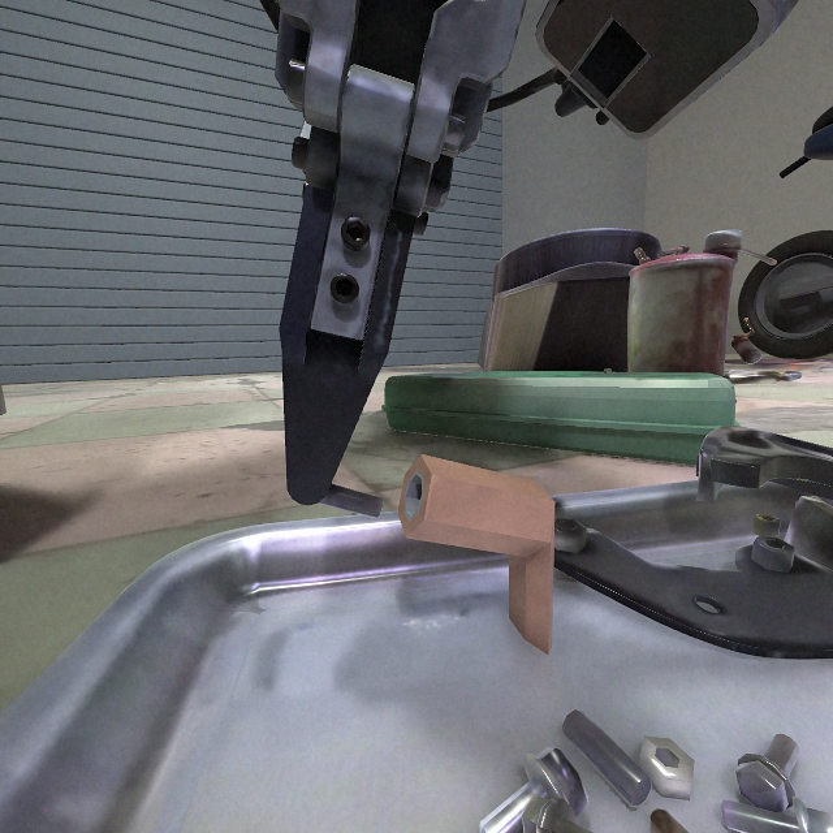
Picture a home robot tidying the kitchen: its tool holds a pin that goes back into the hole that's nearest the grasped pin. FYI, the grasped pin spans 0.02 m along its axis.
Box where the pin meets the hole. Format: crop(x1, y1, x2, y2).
crop(310, 440, 460, 590)
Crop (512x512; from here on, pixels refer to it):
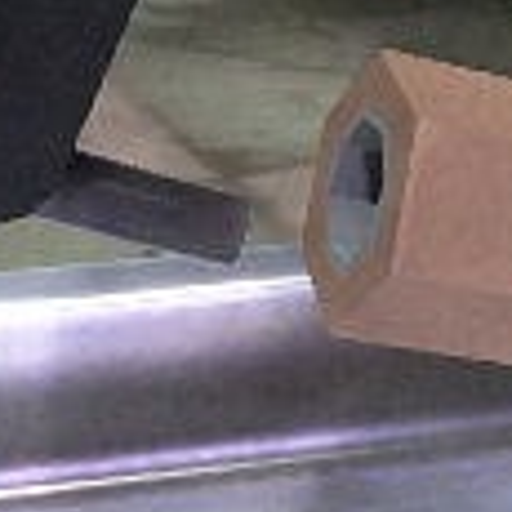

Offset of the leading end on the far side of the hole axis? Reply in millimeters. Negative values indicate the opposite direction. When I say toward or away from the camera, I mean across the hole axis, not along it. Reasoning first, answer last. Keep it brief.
Leading end at (238, 233), hole at (354, 188)
Gap along the axis ≈ 7.1 mm
Pushed straight in, it lands at (333, 251)
Its miss has a component of 9.3 px to the far side
Scale that way ≈ 5.36 px/mm
Offset = 9.3 / 5.36 = 1.7 mm
Final answer: 1.7

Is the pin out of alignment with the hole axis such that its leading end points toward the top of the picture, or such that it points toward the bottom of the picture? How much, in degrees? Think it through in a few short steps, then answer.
Leading end at (238, 233)
10 mm back along its center line: (98, 195)
If it were straight, that would be at (95, 207)
The difference has a component of 12.3 px toward the top of the picture
At about 15.63 px/mm, that's 12.3 / 15.63 = 0.8 mm
Its rear end leans asin(0.8 / 10) = 5° that way, so its leading end points toward the bottom of the picture
Final answer: 5° down

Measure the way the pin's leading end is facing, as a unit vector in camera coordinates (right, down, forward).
[0.90, 0.32, 0.31]

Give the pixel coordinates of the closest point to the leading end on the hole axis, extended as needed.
(259, 169)
